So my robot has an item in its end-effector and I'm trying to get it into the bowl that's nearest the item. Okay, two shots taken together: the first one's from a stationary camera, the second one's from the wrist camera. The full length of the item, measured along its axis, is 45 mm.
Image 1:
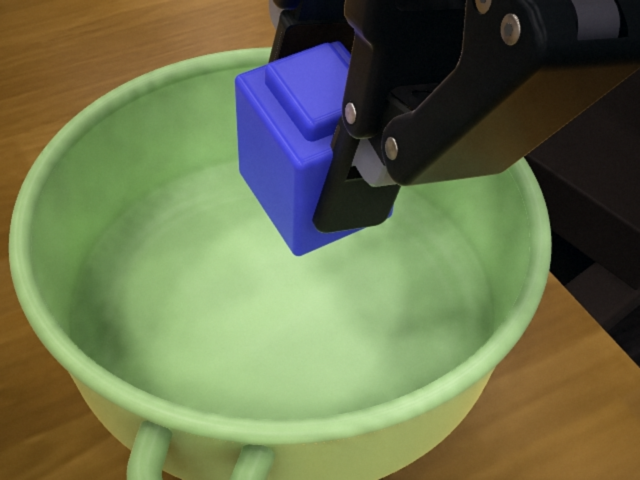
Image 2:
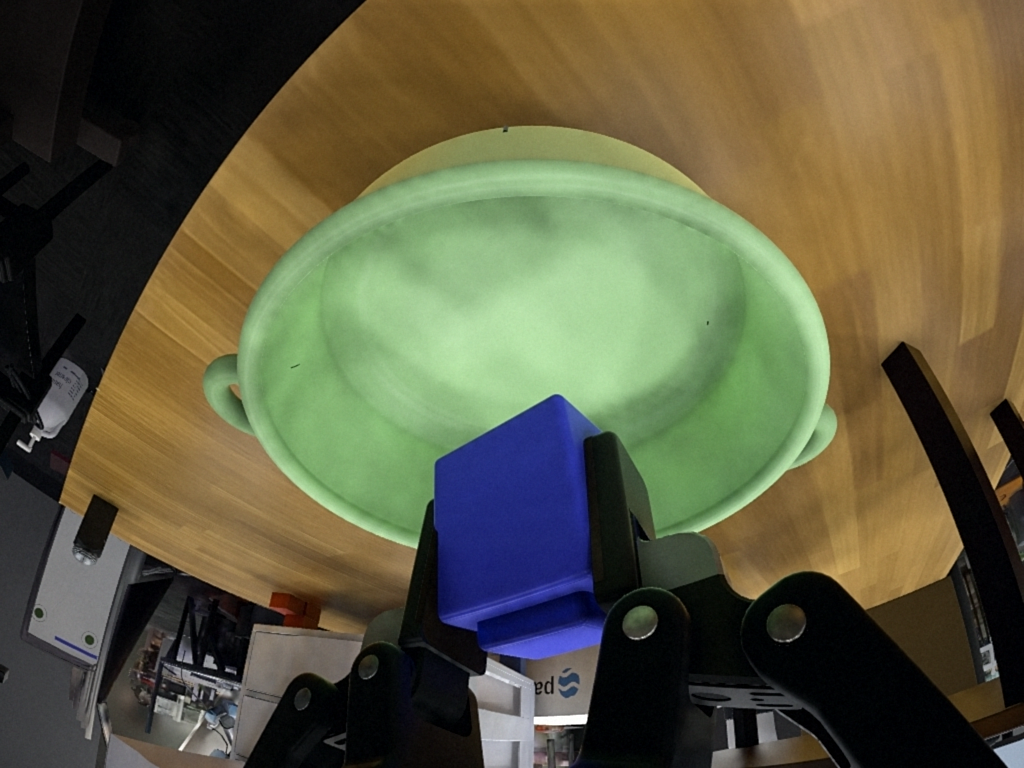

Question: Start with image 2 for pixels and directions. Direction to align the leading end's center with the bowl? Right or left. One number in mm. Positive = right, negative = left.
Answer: 0

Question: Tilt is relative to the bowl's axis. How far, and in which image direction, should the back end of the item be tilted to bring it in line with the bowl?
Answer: 7° to the left

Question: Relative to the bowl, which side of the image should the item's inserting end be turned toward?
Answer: Right

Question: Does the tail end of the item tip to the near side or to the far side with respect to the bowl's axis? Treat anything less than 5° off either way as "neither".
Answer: neither

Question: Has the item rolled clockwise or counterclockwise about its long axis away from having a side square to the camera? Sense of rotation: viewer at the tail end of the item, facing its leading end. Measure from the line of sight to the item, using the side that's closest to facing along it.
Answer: Counterclockwise

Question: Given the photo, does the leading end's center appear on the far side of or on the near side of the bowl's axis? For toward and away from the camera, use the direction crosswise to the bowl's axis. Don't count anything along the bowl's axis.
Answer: Near side

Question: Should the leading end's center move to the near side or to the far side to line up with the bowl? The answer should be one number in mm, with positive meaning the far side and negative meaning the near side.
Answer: 9

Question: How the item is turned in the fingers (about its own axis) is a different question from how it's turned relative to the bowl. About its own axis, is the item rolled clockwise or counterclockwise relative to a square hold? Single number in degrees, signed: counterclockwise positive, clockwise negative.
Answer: 7
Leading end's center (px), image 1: (314, 194)
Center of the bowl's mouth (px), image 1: (282, 202)
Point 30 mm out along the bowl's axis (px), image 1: (281, 124)
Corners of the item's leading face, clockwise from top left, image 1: (237, 172), (331, 134), (394, 218), (295, 261)
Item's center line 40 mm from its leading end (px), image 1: (319, 96)
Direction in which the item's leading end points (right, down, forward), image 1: [-0.04, 0.59, 0.81]
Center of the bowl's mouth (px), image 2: (533, 461)
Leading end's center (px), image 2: (532, 455)
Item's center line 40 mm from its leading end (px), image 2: (554, 619)
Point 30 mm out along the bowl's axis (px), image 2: (532, 571)
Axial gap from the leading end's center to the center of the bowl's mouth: 4 mm
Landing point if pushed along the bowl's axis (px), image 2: (532, 440)
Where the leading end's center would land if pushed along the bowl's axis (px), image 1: (314, 205)
